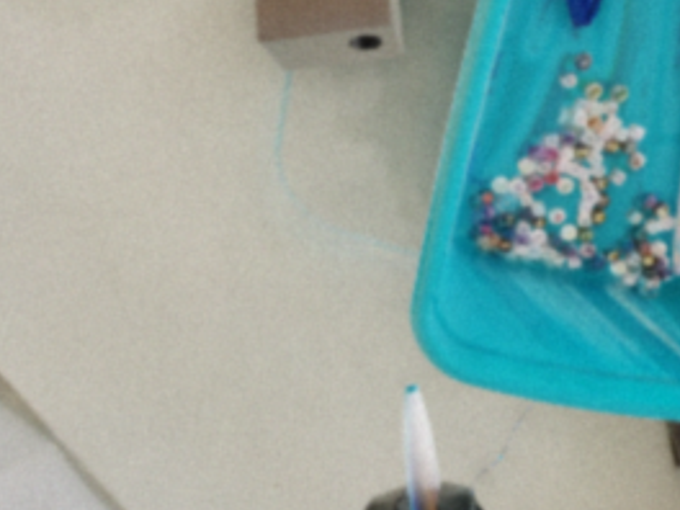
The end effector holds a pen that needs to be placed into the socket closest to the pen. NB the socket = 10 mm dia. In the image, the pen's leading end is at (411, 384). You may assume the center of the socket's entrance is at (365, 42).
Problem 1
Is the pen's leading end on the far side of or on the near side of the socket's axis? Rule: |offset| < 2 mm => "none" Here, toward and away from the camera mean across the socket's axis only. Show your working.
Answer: Leading end at (411, 384), socket at (365, 42)
Gap along the axis ≈ 99.7 mm
Pushed straight in, it lands at (385, 50)
Its miss has a component of 8.9 px to the far side
Scale that way ≈ 1.43 px/mm
Offset = 8.9 / 1.43 = 6.2 mm
So: Far side
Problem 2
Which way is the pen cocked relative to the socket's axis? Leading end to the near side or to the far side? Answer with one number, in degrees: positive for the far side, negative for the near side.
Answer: -13
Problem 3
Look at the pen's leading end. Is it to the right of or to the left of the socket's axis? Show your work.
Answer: Leading end at (411, 384), socket at (365, 42)
Gap along the axis ≈ 99.7 mm
Pushed straight in, it lands at (385, 50)
Its miss has a component of 19.0 px right
Scale that way ≈ 3.28 px/mm
Offset = 19.0 / 3.28 = 5.8 mm
So: Right
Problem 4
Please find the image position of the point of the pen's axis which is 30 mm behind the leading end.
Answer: (423, 490)
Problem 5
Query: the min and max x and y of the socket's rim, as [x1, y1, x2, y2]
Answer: [349, 35, 382, 50]
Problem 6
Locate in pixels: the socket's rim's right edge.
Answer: (382, 41)
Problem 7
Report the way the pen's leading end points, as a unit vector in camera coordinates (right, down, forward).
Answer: [-0.11, -0.99, -0.03]
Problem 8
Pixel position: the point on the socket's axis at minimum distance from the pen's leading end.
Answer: (390, 389)
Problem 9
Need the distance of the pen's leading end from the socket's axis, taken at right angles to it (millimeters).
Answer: 8.5 mm
